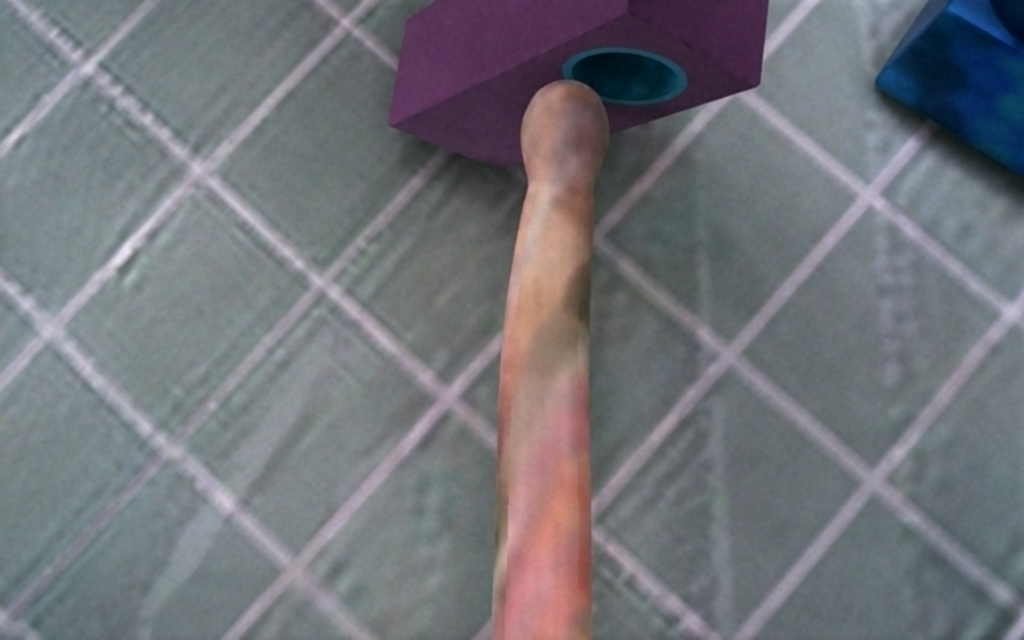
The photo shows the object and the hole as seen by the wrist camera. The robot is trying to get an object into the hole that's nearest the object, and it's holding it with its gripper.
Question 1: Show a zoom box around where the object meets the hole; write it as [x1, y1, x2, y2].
[310, 0, 770, 460]
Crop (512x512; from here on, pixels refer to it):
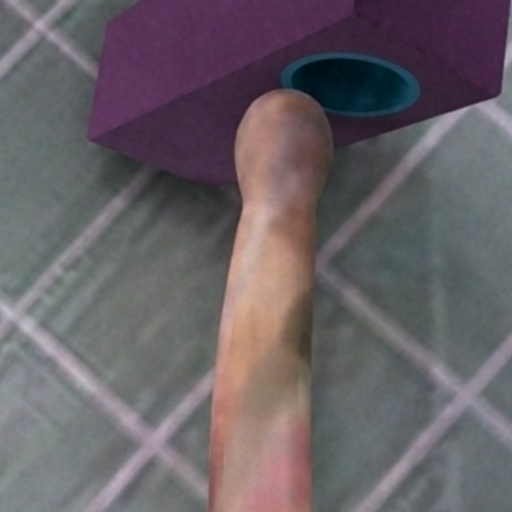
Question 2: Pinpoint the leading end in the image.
x=285, y=93
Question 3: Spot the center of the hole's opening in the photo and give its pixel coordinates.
x=349, y=86
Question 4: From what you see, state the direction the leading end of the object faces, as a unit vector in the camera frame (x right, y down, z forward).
[0.03, -0.98, 0.19]
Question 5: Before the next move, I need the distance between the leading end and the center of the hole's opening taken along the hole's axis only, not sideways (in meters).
0.0021 m
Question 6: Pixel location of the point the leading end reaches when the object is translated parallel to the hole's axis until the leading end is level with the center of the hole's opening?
x=287, y=80
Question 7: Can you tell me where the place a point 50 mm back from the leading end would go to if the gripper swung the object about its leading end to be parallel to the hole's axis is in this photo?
x=237, y=431
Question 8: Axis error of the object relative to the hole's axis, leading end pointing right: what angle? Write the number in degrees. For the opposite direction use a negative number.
-7
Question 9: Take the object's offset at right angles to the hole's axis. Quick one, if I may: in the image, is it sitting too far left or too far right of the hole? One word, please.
left
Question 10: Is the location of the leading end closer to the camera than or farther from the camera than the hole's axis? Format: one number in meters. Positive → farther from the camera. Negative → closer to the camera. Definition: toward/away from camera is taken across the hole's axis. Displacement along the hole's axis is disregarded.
0.0003
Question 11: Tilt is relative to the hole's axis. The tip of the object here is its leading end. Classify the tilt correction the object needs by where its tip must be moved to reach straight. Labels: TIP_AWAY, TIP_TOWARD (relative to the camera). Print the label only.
TIP_TOWARD
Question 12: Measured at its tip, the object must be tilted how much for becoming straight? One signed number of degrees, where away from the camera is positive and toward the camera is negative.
-2°
